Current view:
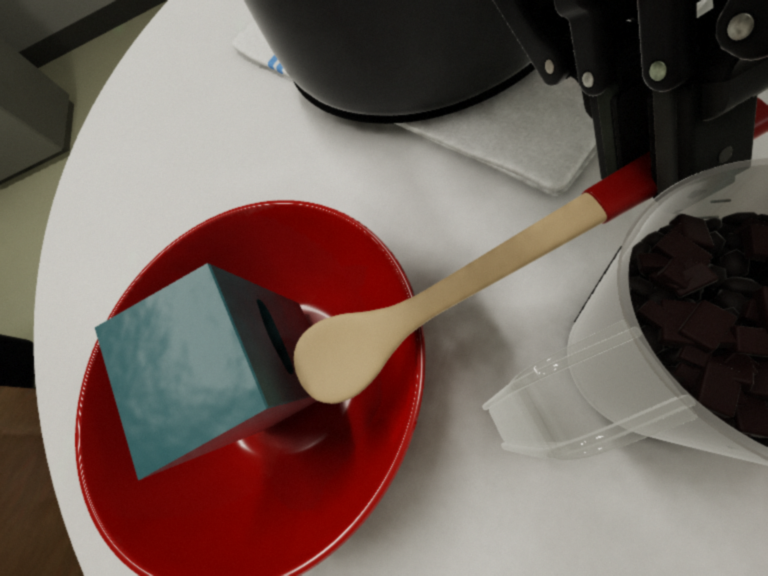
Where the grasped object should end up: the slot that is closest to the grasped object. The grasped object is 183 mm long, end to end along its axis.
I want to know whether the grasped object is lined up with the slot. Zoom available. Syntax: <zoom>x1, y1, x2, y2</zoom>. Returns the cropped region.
<zoom>240, 160, 650, 570</zoom>
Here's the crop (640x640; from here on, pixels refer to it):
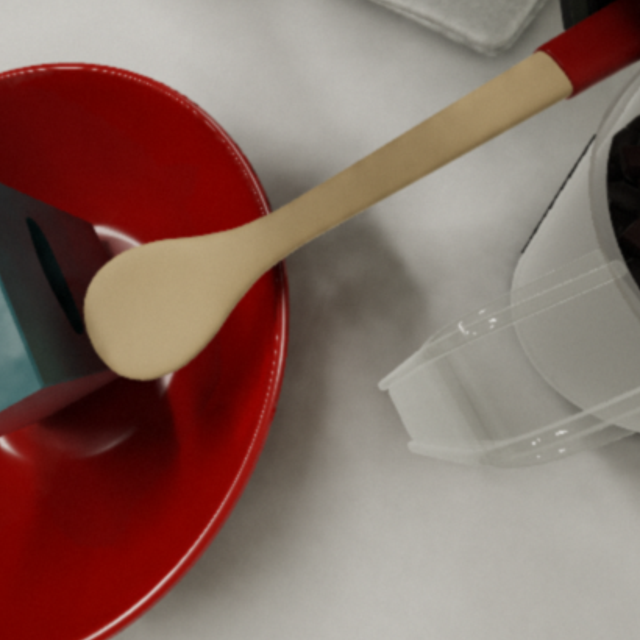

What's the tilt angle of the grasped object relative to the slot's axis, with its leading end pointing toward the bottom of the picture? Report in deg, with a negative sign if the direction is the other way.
1

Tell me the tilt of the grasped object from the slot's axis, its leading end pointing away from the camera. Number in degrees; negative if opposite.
1

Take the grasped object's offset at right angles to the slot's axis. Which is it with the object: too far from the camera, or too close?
Too close to the camera, 16 mm.

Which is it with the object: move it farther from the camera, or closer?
Move it farther from the camera, 16 mm.

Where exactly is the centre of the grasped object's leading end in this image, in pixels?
(93, 342)

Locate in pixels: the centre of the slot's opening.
(54, 274)

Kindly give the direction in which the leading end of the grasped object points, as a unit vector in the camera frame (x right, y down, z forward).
[-0.86, 0.51, 0.03]

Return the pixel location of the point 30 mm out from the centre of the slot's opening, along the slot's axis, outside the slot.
(154, 217)

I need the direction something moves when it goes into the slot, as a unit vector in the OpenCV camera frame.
[-0.87, 0.49, 0.02]

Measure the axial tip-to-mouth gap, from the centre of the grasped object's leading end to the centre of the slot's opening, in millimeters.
6

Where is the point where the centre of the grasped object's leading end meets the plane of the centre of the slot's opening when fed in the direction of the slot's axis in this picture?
(69, 355)
